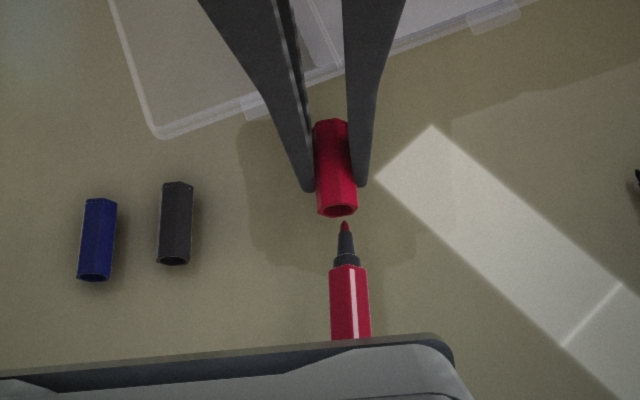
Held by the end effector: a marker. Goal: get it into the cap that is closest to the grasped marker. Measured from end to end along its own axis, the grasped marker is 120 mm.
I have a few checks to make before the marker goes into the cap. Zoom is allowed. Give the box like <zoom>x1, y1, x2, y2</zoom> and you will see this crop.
<zoom>270, 140, 460, 330</zoom>
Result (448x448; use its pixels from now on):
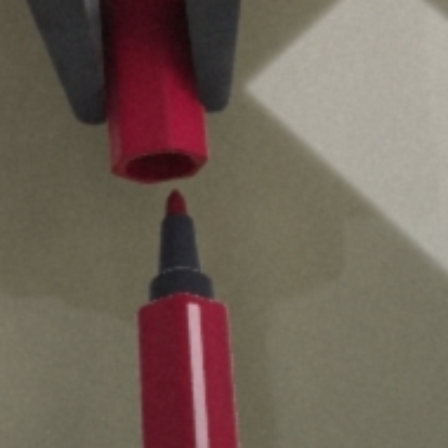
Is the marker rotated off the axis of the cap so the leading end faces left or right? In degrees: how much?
1° right
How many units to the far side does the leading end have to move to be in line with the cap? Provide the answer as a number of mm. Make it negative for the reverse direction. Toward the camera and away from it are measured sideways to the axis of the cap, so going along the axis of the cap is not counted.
0.0
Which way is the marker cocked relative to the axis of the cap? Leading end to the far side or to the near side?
far side
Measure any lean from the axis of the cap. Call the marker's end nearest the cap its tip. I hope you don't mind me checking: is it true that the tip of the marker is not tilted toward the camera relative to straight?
Yes
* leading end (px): (175, 189)
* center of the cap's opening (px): (159, 167)
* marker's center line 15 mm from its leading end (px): (181, 298)
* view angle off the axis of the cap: 68°
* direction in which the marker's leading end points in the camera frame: [-0.03, -0.79, 0.62]
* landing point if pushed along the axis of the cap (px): (173, 165)
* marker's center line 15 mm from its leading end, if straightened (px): (185, 314)
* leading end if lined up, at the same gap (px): (161, 191)
